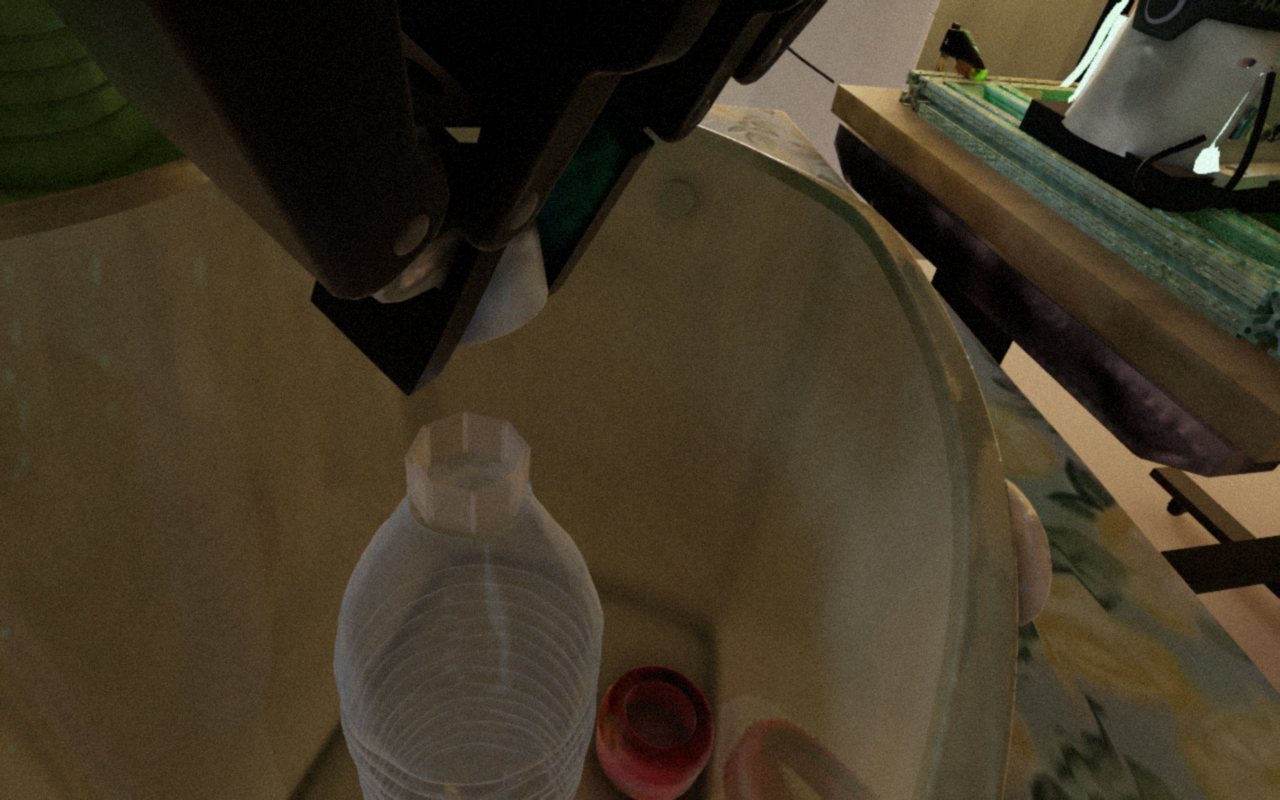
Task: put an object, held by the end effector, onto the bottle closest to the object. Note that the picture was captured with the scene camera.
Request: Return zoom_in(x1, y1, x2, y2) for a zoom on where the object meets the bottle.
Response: zoom_in(250, 160, 630, 540)
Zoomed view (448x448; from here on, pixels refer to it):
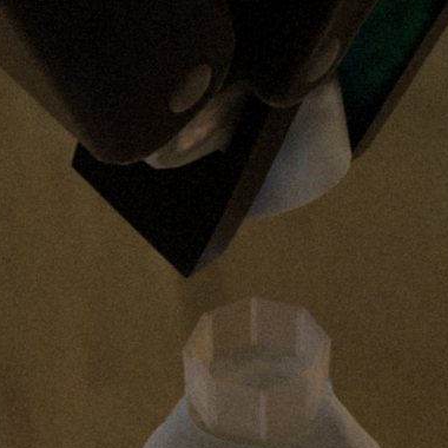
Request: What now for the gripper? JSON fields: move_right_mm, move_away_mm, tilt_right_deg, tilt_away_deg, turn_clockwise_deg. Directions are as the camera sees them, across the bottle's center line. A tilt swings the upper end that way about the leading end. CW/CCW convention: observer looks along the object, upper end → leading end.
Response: {"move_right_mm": 0.8, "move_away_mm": -3.0, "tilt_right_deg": 11, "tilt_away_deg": -6, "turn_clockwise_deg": 0}
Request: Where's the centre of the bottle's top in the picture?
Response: (258,343)
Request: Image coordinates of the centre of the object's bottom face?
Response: (252,174)
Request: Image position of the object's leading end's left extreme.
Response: (149,188)
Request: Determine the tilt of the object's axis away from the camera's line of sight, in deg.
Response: 64°
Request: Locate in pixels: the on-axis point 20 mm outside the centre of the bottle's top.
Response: (258,245)
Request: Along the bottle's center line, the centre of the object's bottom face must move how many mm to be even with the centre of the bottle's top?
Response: 30.3 mm
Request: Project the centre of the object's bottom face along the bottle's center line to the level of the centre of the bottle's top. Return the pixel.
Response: (253,330)
